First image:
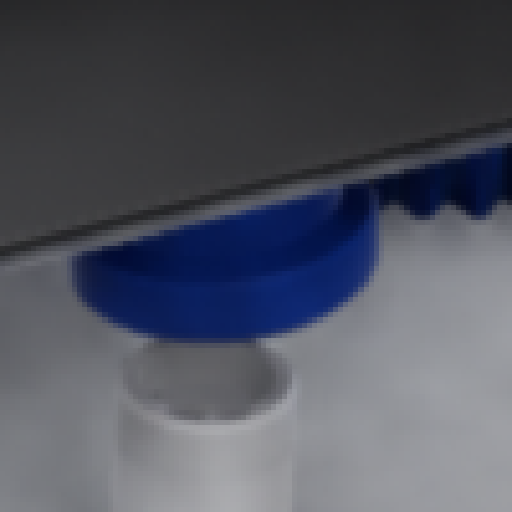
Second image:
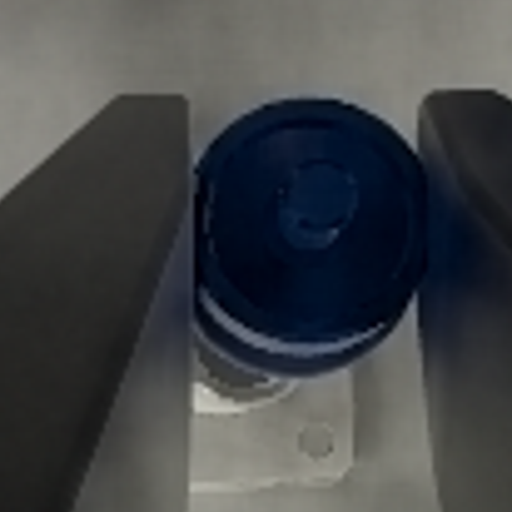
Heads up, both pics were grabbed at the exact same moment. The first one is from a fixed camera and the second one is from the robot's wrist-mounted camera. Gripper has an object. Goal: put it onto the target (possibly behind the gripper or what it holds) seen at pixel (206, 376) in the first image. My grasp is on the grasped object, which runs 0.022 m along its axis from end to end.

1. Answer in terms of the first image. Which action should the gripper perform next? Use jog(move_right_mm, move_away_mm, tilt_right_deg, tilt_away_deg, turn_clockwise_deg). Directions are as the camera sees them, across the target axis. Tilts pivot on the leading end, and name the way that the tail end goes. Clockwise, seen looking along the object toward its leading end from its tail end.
jog(-0.5, -4.9, 5, 0, 0)
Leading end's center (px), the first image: (223, 267)
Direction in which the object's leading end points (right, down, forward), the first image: [0.12, 0.79, 0.60]
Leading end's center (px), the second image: (293, 260)
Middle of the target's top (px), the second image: (247, 337)
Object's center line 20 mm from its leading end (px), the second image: (318, 200)
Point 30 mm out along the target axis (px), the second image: (330, 288)
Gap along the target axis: 2.8 mm
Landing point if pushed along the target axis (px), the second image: (286, 265)
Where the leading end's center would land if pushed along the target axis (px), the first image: (220, 319)
